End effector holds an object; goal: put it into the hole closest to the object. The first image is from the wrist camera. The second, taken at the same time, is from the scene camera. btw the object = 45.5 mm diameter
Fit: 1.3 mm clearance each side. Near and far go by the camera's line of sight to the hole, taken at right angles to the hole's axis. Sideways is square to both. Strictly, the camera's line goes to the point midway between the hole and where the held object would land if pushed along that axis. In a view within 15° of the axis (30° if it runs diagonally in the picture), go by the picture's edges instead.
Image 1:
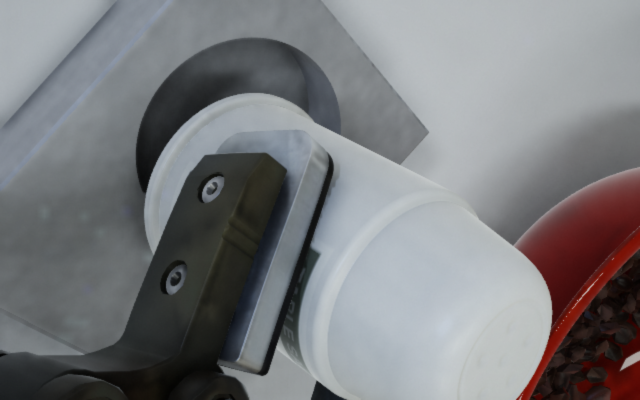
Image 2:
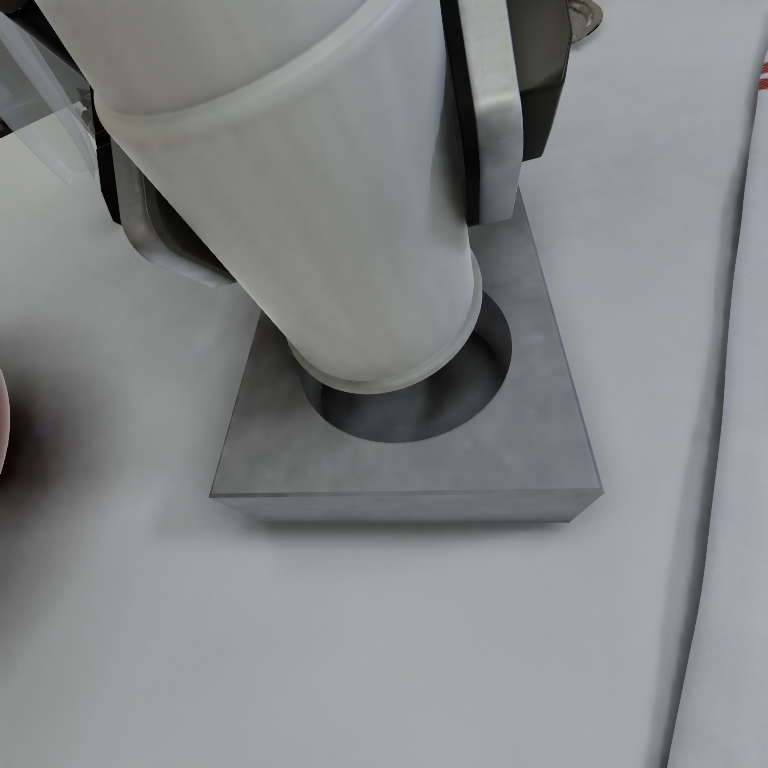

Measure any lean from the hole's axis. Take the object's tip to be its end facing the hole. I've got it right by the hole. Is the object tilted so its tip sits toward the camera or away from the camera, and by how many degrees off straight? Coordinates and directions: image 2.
Tip away from the camera, 7°
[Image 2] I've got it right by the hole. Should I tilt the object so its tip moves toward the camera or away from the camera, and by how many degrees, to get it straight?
Tip toward the camera, 7°
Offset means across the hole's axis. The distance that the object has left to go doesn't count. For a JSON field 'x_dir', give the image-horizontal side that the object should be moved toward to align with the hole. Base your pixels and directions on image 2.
right
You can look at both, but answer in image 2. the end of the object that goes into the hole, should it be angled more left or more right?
left
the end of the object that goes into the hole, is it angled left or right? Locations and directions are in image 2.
right
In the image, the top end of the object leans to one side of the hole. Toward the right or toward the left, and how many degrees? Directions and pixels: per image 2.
Toward the left, 7°
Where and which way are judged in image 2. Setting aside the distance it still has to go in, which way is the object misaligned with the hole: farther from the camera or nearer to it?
Farther
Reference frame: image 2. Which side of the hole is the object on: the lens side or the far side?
the far side
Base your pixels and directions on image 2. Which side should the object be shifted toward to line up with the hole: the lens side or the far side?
the lens side
